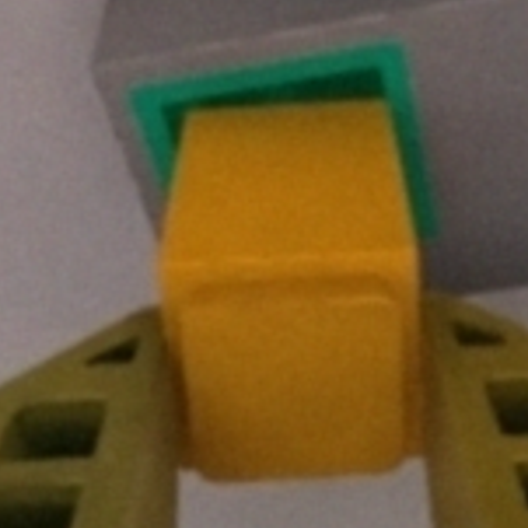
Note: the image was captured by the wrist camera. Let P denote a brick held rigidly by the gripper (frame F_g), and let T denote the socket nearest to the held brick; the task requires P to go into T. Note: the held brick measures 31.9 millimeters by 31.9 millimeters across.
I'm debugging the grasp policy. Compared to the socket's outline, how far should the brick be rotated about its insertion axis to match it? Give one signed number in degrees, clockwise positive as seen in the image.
-8.3°

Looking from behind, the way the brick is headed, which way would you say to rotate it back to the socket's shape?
Counterclockwise.

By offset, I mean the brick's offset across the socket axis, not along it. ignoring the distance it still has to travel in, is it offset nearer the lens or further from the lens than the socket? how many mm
further from the lens, 2 mm

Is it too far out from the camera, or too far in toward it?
Too far out from the camera, 2 mm.

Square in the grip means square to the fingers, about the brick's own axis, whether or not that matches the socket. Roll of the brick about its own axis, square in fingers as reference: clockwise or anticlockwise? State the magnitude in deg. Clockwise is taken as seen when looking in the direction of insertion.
1.0° anticlockwise

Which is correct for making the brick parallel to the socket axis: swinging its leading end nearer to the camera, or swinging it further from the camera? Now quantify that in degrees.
12.3° nearer

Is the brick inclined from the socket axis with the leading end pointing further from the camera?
Yes
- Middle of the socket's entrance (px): [290, 167]
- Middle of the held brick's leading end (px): [292, 192]
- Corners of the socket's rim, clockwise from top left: [158, 104], [379, 65], [411, 224], [212, 257]
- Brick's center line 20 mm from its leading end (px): [293, 271]
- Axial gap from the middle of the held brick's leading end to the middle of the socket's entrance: 4 mm
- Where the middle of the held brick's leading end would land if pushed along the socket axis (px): [292, 175]
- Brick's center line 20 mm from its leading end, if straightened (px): [296, 293]
